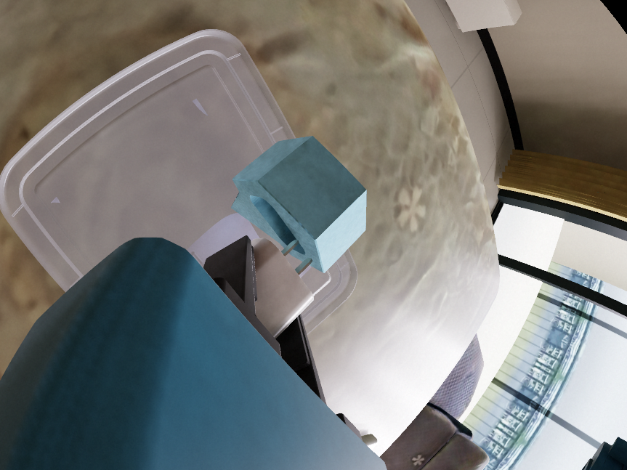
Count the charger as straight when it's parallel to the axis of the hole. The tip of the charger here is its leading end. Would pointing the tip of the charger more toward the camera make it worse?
No

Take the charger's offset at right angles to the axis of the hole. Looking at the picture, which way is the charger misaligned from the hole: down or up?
Down

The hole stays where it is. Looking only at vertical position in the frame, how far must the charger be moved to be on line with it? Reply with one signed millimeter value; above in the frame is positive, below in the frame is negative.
+19.9 mm

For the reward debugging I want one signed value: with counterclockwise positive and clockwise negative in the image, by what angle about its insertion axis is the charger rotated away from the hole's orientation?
12°

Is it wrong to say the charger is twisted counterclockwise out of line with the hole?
No

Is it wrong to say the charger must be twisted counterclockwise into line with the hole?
Yes

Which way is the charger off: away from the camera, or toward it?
toward

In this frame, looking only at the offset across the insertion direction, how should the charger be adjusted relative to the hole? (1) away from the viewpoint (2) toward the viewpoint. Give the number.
1

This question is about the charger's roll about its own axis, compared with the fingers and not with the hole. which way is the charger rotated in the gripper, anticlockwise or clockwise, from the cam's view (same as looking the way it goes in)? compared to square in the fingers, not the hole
anticlockwise
